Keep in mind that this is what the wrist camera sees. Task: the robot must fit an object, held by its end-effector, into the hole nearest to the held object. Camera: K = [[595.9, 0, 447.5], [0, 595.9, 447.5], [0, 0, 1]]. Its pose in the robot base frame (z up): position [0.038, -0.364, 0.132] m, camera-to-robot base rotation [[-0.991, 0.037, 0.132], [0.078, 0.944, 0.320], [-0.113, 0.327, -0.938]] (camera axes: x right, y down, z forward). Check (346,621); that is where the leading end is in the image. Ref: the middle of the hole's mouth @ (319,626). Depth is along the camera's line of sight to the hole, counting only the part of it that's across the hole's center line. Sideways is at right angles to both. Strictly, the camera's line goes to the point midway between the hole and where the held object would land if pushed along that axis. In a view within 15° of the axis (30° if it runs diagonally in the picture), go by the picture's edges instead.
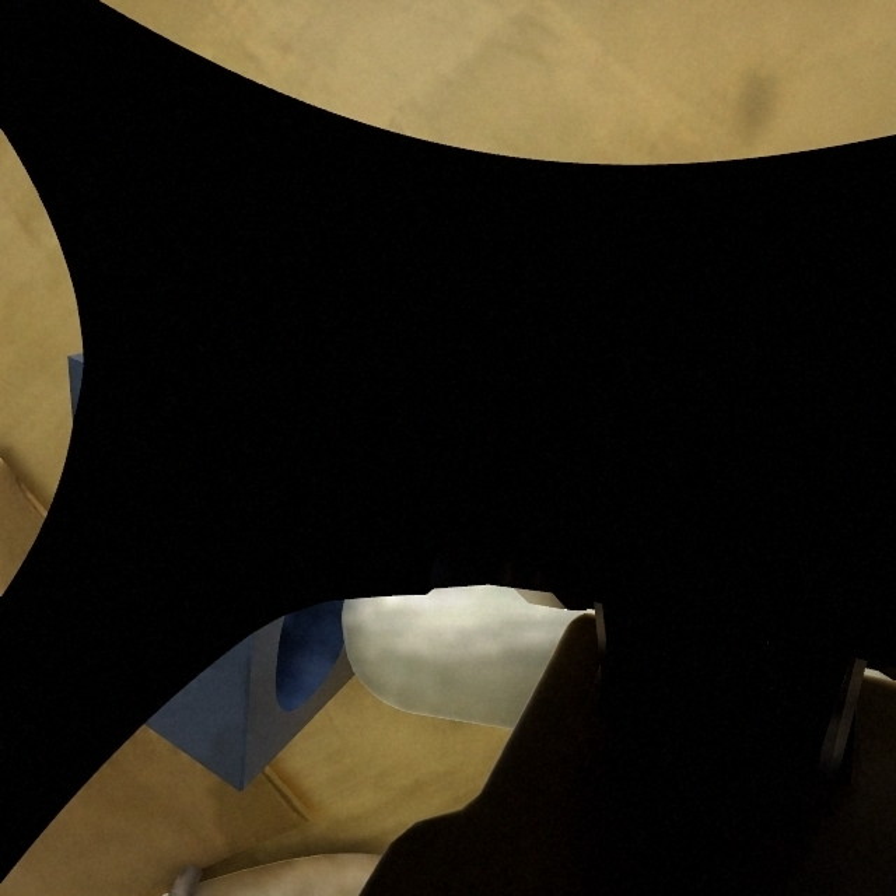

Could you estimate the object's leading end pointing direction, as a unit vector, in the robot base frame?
[0.99, -0.02, -0.15]

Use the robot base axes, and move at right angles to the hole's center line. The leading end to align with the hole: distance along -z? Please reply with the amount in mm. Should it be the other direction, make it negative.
-1.5

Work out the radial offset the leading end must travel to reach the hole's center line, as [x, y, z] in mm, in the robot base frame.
[1.2, 2.3, 1.5]

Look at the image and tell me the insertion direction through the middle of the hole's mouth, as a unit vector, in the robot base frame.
[0.90, -0.26, -0.34]

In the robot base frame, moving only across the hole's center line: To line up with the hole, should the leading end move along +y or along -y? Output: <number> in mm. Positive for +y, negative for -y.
2.3

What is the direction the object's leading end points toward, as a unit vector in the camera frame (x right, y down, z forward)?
[-0.96, -0.03, 0.27]

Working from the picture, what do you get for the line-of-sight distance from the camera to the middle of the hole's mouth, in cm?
11.4 cm

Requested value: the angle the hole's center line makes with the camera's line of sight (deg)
65°

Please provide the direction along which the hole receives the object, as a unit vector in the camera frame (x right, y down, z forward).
[-0.88, -0.33, 0.36]

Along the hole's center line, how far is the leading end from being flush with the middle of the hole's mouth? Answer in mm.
4.6 mm

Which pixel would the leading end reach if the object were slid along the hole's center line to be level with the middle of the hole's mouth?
(326,611)

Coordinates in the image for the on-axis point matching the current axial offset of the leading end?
(339,638)

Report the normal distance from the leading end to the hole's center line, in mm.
3.0 mm
